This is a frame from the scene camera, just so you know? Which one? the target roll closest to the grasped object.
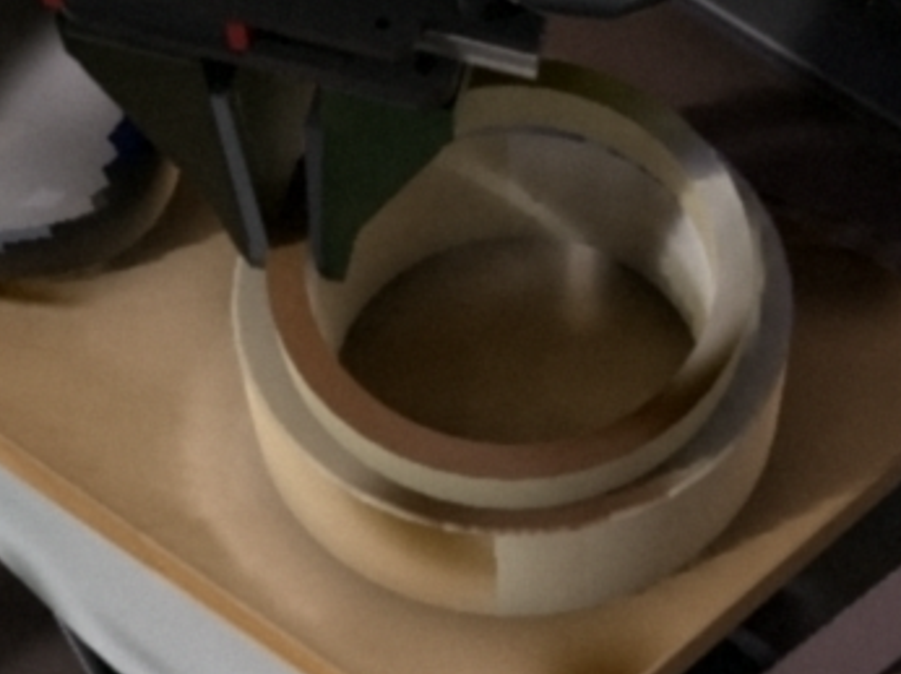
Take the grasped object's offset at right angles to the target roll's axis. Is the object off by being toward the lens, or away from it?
Toward the lens, 5.6 mm.
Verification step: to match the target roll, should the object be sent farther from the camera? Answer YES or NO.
YES
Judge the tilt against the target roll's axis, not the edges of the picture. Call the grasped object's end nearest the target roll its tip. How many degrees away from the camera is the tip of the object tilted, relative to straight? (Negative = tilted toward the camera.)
7°
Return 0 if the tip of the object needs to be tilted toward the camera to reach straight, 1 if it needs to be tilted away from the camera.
0
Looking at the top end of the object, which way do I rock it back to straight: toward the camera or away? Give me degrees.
Away from the camera, 7°
